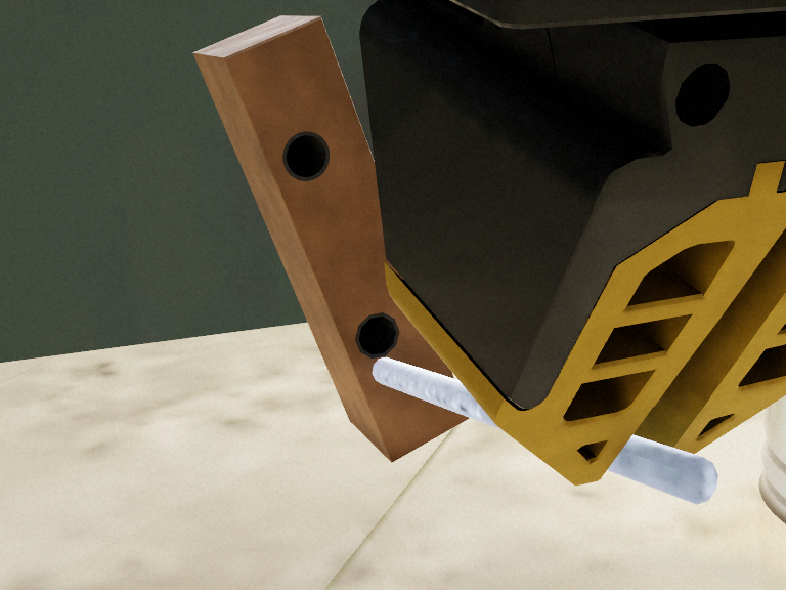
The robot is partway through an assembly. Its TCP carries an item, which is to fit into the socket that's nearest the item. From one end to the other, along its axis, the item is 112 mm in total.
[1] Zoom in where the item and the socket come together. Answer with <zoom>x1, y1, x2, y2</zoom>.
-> <zoom>300, 220, 500, 420</zoom>
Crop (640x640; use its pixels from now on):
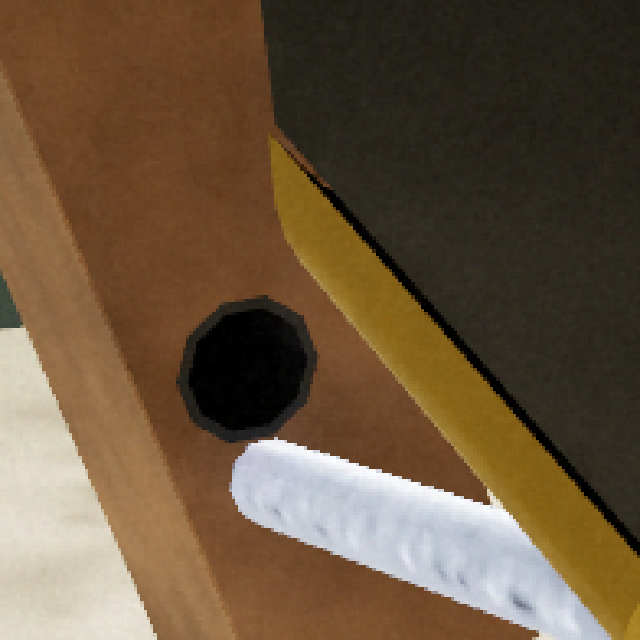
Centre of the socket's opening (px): (247, 369)
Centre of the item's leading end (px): (266, 481)
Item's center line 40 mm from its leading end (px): (511, 566)
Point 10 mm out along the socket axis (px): (302, 410)
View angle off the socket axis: 28 degrees
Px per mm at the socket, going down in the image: 13.1
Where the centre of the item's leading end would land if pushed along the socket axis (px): (250, 468)
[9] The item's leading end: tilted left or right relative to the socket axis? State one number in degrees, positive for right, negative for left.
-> 0
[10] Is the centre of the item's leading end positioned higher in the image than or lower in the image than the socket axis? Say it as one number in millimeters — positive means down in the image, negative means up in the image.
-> 7.6
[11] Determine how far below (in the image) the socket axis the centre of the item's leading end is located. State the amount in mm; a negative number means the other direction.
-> 7.6
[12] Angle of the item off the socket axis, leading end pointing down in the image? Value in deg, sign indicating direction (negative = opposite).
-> 11
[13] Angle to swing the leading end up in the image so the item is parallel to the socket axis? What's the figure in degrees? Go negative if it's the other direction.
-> 11
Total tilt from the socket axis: 11 degrees
